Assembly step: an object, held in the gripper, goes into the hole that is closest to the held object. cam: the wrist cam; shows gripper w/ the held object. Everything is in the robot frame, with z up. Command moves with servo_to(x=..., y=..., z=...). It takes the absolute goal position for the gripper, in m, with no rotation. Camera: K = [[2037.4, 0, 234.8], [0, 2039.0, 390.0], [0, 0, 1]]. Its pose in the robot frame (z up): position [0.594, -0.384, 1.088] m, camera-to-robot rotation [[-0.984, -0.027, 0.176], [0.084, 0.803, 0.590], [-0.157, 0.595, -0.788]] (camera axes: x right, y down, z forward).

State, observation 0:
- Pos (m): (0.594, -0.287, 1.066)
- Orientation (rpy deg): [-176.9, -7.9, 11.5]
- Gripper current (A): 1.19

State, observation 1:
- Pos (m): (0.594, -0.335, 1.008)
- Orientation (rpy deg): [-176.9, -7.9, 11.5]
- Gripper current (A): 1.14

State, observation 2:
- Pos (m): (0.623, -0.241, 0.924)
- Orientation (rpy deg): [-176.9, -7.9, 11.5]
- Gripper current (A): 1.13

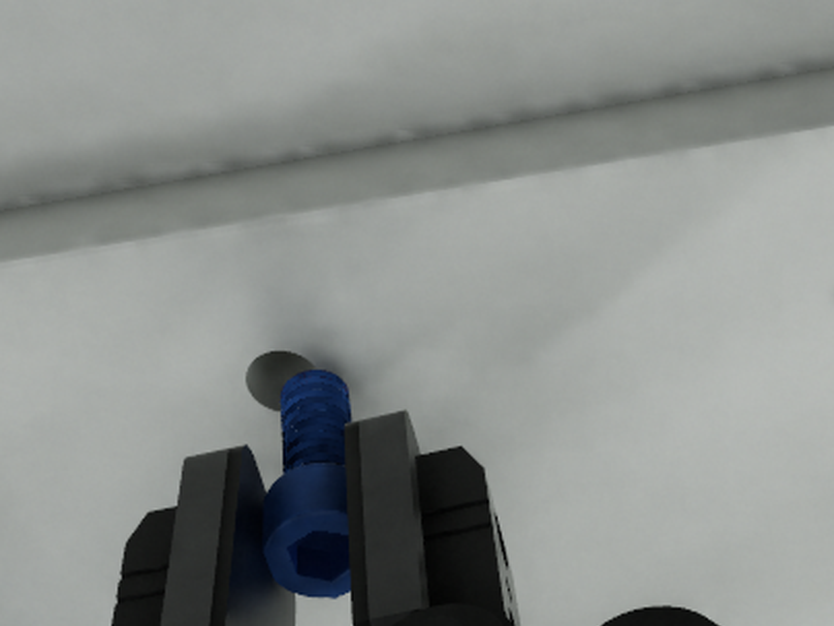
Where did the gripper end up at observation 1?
(0.594, -0.335, 1.008)

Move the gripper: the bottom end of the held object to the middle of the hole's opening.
servo_to(x=0.627, y=-0.241, z=0.922)

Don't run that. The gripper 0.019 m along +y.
servo_to(x=0.623, y=-0.222, z=0.924)

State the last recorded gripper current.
1.13 A
